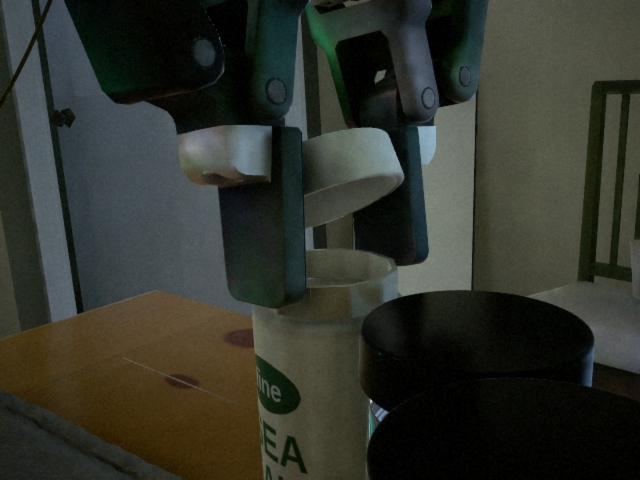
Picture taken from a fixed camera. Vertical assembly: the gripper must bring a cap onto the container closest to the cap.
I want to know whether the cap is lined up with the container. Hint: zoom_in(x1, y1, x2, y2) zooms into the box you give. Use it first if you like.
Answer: zoom_in(220, 130, 450, 360)
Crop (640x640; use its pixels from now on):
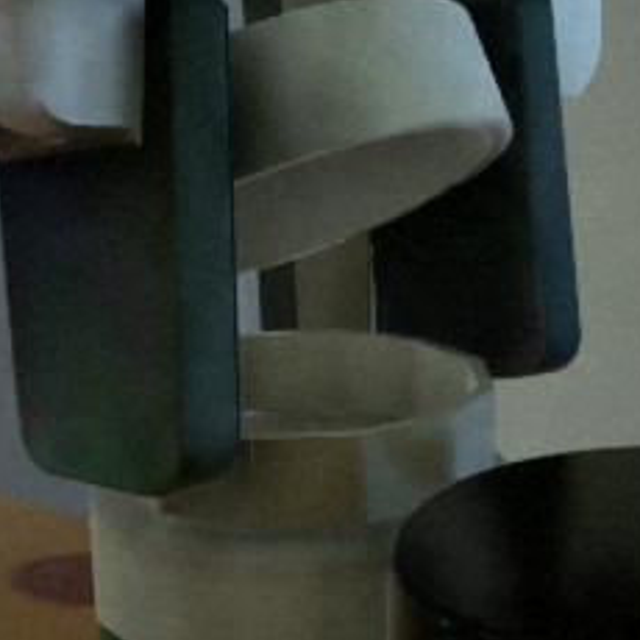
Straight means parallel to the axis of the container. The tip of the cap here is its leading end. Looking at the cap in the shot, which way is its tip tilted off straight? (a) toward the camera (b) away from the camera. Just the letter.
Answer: a
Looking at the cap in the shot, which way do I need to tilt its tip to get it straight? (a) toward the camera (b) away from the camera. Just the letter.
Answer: b
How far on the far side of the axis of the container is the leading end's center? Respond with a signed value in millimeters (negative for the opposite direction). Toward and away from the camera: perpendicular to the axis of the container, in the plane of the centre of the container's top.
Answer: 0.0
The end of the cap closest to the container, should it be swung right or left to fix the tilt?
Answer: It should be swung left.
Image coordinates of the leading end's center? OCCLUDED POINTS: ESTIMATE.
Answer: (297, 214)
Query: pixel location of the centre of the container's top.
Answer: (300, 378)
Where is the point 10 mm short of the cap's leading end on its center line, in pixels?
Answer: (261, 113)
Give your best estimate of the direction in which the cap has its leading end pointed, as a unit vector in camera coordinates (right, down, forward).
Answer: [0.33, 0.93, -0.17]
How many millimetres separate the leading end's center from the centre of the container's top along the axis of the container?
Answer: 15.5 mm
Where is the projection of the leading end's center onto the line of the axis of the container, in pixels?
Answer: (295, 214)
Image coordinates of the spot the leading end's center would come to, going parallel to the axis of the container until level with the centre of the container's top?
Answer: (302, 378)
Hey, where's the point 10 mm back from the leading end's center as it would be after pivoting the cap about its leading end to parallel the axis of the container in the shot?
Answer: (294, 104)
